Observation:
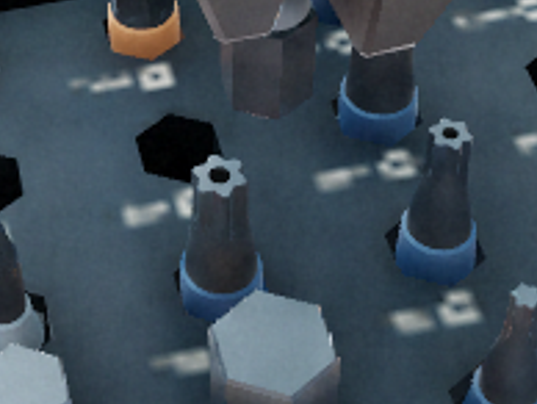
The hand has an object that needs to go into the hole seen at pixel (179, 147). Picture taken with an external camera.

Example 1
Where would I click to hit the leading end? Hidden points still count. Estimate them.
(265, 90)
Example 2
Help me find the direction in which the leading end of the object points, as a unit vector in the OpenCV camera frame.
[0.10, 0.74, 0.67]
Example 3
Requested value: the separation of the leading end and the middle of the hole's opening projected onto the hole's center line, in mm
16.0 mm
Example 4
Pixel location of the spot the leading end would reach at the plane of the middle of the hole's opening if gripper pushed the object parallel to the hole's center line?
(264, 216)
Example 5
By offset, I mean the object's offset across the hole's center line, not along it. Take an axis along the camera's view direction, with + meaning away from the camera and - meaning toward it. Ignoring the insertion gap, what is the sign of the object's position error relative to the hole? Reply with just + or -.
-
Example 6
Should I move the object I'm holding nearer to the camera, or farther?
I should move it farther.
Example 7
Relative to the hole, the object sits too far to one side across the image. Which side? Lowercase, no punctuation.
right
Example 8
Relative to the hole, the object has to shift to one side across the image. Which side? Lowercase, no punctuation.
left
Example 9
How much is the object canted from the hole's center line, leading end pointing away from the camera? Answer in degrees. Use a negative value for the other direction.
0
